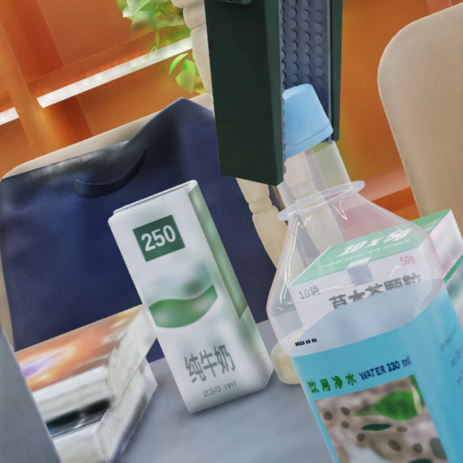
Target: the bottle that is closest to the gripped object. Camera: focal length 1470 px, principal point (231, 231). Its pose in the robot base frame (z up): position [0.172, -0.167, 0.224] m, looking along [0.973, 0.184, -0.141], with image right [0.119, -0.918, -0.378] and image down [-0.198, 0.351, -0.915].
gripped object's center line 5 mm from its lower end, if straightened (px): (287, 136)
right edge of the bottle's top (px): (363, 180)
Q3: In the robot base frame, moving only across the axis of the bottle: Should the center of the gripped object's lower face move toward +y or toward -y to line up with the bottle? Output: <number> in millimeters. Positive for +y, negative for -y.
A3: -3
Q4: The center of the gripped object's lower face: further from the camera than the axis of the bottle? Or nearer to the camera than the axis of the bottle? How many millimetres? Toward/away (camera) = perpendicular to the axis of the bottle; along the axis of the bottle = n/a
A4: Can't tell exactly from this view: probably between 1 mm nearer and 10 mm further. A closer look or another angle would help.
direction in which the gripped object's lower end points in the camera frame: [0.42, 0.89, 0.18]
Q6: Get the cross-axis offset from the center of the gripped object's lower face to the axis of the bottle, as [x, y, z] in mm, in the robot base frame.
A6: [-2.6, -2.6, 0.0]
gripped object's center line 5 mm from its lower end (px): (287, 136)
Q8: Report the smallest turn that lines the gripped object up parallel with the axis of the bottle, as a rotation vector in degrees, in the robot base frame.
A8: [2, 3, 0]
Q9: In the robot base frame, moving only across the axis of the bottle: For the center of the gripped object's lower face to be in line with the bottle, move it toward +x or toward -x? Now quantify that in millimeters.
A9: 3 mm -x
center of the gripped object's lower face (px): (293, 149)
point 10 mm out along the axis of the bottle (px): (309, 172)
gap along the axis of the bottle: 20 mm
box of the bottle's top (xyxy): [275, 179, 364, 217]
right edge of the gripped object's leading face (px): (333, 130)
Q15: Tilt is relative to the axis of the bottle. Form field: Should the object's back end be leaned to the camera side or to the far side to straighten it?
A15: The back end should be leaned 3° to the far side.
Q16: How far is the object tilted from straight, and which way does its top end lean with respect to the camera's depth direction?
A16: 3 degrees, top end toward the camera
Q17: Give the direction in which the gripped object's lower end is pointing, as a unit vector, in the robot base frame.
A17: [0.05, -0.04, -1.00]
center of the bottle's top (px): (319, 198)
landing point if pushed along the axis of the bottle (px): (313, 199)
